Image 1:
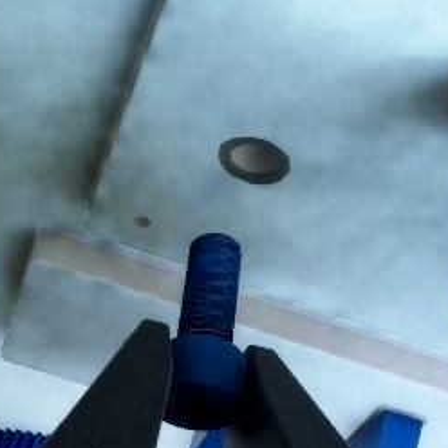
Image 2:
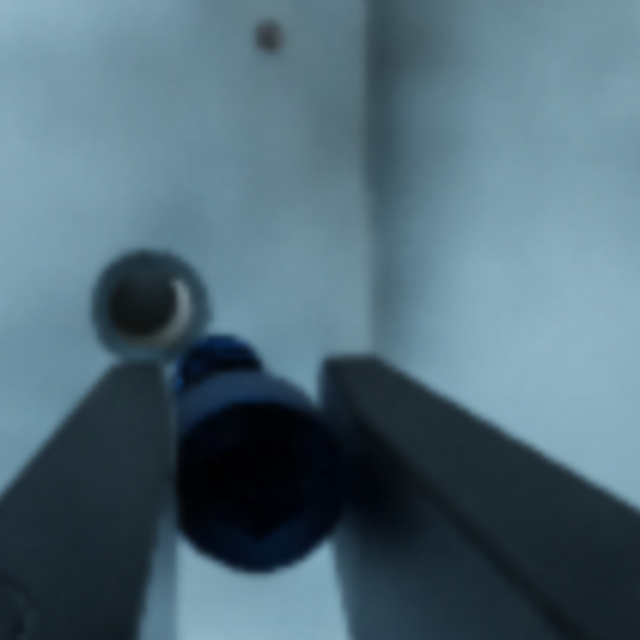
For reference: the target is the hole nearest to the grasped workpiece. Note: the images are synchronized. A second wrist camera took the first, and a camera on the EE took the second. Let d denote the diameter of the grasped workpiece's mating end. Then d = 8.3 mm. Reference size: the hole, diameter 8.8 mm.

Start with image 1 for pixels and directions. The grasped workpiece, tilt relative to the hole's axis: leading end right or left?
left

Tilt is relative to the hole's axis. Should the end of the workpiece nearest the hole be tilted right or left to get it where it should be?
right

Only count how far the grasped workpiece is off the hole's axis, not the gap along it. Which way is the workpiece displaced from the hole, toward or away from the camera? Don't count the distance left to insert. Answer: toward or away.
toward

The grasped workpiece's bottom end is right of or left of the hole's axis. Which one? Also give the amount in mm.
2.7 mm left

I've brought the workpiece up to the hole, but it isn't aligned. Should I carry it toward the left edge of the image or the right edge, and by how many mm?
The right edge, 2.7 mm

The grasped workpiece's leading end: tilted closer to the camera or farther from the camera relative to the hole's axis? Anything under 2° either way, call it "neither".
farther

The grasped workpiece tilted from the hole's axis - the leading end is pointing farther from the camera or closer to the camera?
farther
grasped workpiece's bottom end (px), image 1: [216, 249]
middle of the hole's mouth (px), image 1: [254, 161]
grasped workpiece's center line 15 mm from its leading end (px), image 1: [206, 328]
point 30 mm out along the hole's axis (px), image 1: [220, 306]
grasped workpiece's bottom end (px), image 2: [218, 377]
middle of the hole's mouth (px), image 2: [150, 309]
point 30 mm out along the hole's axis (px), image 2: [194, 352]
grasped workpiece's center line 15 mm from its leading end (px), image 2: [236, 429]
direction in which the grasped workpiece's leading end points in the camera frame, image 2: [0.03, -0.10, 0.99]
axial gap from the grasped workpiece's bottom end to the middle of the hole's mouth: 22.6 mm
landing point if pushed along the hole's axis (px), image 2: [181, 341]
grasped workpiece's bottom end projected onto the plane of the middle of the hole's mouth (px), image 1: [242, 143]
